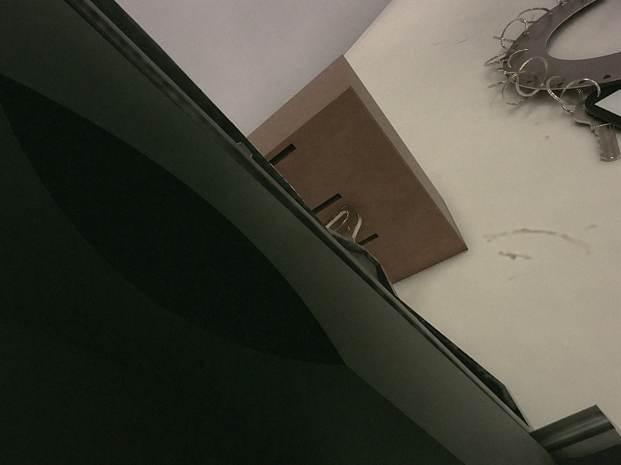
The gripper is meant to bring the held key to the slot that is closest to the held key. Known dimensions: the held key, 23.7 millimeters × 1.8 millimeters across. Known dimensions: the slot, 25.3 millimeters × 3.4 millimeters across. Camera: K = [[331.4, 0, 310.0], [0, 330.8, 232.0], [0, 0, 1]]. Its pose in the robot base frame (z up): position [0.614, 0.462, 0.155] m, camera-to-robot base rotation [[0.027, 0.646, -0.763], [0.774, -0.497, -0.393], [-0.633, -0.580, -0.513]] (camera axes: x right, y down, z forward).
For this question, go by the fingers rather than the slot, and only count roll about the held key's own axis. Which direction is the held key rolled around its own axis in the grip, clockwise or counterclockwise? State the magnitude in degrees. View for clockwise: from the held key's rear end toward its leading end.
counterclockwise, 1 deg

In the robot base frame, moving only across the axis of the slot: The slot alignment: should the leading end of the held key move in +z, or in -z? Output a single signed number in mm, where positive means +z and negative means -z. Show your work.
Move right ≈ -6.7 mm, along [0.03, 0.82, -0.57]
Move away from the camera ≈ 1.8 mm, along [-0.02, -0.57, -0.82]
z: -6.7 × -0.57 + 1.8 × -0.82 = 2.3 mm
=> 2.3

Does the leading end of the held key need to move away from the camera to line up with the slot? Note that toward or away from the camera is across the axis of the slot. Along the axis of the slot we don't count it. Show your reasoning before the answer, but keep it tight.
Leading end at (334, 215), slot at (320, 207)
Gap along the axis ≈ 9.2 mm
Pushed straight in, it lands at (333, 204)
Its miss has a component of 2.9 px toward the camera
Scale that way ≈ 1.55 px/mm
Offset = 2.9 / 1.55 = 1.9 mm
=> yes

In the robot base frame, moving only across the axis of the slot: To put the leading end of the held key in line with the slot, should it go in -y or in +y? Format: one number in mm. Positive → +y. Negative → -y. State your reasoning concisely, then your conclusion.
Move right ≈ -6.7 mm, along [0.03, 0.82, -0.57]
Move away from the camera ≈ 1.8 mm, along [-0.02, -0.57, -0.82]
y: -6.7 × 0.82 + 1.8 × -0.57 = -6.5 mm
=> -6.5

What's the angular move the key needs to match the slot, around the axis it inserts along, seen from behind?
6 degrees clockwise

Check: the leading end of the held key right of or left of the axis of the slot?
right

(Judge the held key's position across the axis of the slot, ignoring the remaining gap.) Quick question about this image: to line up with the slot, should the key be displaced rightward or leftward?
It should be displaced leftward.

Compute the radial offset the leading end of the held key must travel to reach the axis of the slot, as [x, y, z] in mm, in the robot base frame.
[-0.3, -6.5, 2.3]

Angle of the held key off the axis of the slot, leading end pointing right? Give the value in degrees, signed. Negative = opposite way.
-11

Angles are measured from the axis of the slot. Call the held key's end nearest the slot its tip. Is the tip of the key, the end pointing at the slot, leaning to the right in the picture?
No

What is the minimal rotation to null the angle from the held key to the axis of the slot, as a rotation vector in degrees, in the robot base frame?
[0, -6, -9]

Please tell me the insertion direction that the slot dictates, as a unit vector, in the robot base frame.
[-1.00, 0.04, 0.00]

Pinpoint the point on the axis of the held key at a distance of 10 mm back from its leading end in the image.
(339, 228)

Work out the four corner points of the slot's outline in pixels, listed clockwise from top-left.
(299, 218), (338, 192), (342, 197), (304, 221)

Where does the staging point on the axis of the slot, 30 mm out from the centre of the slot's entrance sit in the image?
(321, 248)

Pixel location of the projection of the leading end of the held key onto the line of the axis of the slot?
(320, 219)

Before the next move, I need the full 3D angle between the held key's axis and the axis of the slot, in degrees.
11 deg
